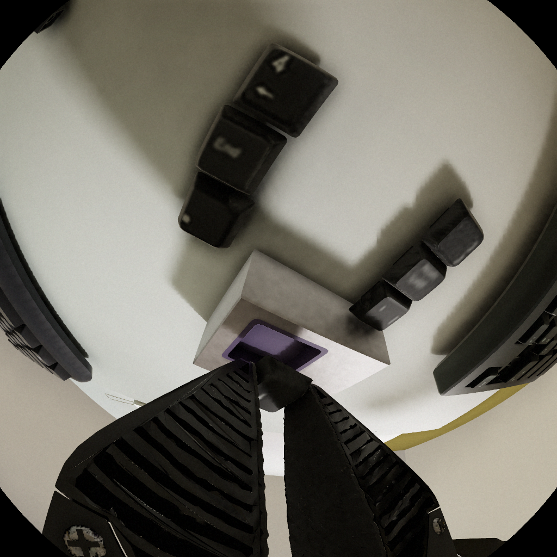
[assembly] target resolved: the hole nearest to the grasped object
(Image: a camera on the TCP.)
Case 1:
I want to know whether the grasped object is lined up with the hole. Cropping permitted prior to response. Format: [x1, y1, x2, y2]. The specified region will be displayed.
[150, 280, 310, 440]
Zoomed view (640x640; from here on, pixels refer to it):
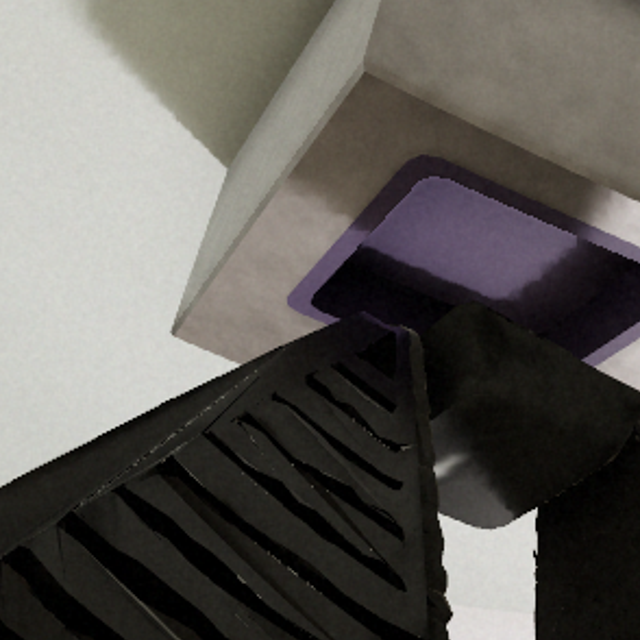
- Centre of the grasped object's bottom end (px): (482, 361)
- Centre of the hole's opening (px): (488, 299)
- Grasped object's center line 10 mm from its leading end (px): (485, 466)
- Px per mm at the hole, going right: 12.2
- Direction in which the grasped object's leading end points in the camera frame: [-0.04, -0.46, 0.89]
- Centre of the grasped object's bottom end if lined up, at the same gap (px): (479, 370)
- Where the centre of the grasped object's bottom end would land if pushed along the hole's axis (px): (491, 289)

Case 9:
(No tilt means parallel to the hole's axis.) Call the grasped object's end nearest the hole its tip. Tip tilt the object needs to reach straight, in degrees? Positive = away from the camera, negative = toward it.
-12°

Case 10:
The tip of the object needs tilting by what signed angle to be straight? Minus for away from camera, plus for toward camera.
+12°

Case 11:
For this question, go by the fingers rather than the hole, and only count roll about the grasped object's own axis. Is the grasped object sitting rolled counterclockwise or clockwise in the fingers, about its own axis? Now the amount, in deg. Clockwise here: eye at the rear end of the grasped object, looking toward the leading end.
Clockwise, 10°

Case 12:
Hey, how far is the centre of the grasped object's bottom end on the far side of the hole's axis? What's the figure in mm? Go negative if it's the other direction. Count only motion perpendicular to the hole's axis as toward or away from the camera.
-1.7

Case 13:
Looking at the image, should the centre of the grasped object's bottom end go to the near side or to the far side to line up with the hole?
Far side

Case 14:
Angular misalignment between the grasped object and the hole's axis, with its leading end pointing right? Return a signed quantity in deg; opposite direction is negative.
-6

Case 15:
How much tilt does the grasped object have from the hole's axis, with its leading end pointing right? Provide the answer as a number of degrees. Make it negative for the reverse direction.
-6

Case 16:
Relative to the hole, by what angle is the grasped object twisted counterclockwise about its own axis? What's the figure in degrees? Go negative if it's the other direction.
-9

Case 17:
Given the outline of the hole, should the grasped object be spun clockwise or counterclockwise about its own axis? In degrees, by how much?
Counterclockwise, 9°
